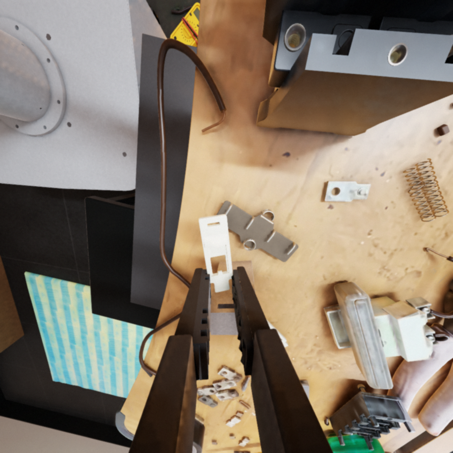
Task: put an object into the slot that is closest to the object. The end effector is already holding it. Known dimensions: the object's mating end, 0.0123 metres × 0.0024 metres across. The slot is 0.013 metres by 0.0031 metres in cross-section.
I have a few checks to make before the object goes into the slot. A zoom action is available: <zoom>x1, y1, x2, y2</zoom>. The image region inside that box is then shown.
<zoom>170, 210, 290, 330</zoom>
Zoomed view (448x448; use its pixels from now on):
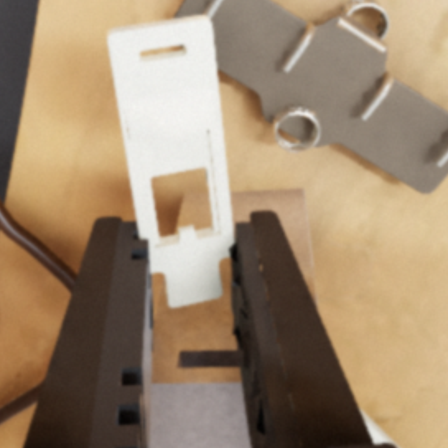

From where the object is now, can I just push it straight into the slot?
Not yet. Roll the object 16.0 degrees clockwise, as seen from its rear end. Shift the object 2.7 mm right. Then slide it straight in.

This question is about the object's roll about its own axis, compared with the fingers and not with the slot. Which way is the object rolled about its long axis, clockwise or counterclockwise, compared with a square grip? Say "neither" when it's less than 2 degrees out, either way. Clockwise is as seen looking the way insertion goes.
Counterclockwise

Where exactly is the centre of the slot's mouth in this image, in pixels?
(222, 358)

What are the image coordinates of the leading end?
(194, 297)

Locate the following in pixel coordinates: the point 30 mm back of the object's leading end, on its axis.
(168, 96)

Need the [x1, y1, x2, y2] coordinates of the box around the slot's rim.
[176, 349, 267, 368]

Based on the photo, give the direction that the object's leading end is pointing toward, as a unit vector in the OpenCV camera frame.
[0.10, 0.94, 0.32]

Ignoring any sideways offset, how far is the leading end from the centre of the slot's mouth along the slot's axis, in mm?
11.3 mm

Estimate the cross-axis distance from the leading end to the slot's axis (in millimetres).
2.7 mm
